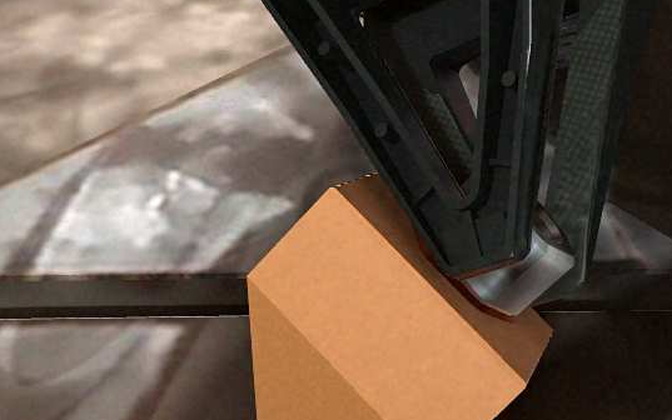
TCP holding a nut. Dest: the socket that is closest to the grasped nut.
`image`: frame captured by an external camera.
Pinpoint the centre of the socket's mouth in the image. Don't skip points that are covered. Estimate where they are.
(462, 271)
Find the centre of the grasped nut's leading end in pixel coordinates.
(468, 268)
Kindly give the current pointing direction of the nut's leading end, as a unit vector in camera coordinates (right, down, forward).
[-0.70, 0.67, 0.23]
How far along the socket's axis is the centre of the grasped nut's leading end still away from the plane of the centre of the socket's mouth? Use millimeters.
1.2 mm
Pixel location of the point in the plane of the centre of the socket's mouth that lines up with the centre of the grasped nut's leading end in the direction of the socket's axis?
(464, 273)
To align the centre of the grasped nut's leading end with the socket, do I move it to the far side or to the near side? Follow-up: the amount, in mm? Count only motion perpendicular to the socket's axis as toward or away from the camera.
0.1 mm to the far side
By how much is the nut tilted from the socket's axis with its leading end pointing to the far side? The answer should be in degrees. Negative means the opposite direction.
1
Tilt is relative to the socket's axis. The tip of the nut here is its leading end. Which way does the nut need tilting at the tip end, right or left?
Right
